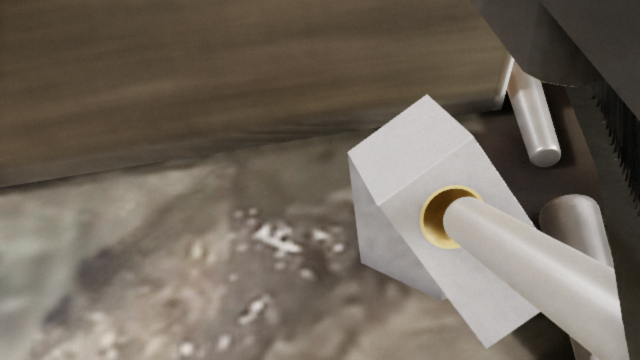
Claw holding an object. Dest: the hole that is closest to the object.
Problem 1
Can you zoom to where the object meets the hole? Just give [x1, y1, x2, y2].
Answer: [340, 120, 580, 360]
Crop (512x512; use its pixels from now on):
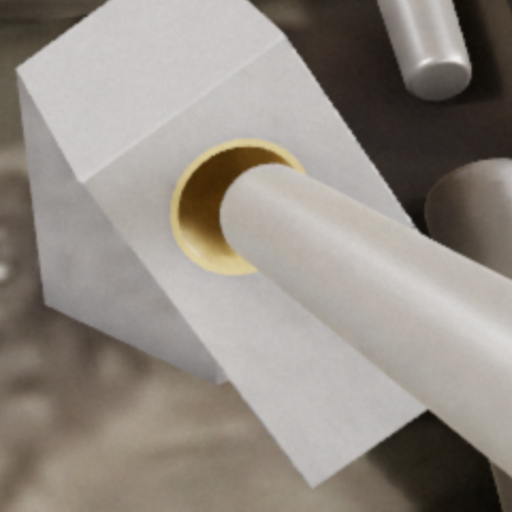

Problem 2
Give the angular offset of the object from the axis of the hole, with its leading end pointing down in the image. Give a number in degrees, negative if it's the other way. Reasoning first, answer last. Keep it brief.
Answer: Leading end at [262, 209]
30 mm back along its center line: [404, 301]
If it were straight, that would be at [360, 330]
The difference has a component of 24.9 px up in the image
At about 10.4 px/mm, that's 24.9 / 10.4 = 2.4 mm
Its back end leans asin(2.4 / 30) = 5° that way, so its leading end points down in the image
Answer: +5

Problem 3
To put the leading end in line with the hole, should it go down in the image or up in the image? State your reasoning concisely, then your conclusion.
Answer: Leading end at [262, 209], hole at [241, 207]
Gap along the axis ≈ 9.5 mm
Pushed straight in, it lands at [237, 178]
Its miss has a component of 29.9 px up in the image
Scale that way ≈ 8.61 px/mm
Offset = 29.9 / 8.61 = 3.5 mm
Answer: Down

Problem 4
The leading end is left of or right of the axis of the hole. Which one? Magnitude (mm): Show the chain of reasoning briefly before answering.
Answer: Leading end at [262, 209], hole at [241, 207]
Gap along the axis ≈ 9.5 mm
Pushed straight in, it lands at [237, 178]
Its miss has a component of 5.4 px left
Scale that way ≈ 8.94 px/mm
Offset = 5.4 / 8.94 = 0.6 mm
Answer: Left, 0.6 mm

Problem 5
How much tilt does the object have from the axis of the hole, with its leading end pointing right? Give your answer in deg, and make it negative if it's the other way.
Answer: -8

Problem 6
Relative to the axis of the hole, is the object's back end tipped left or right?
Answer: Right

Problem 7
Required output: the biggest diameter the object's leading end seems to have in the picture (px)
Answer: 101 px

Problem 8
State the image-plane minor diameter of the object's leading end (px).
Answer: 89 px

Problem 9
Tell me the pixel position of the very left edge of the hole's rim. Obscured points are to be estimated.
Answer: [177, 210]

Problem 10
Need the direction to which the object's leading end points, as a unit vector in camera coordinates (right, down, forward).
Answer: [-0.26, -0.23, 0.94]
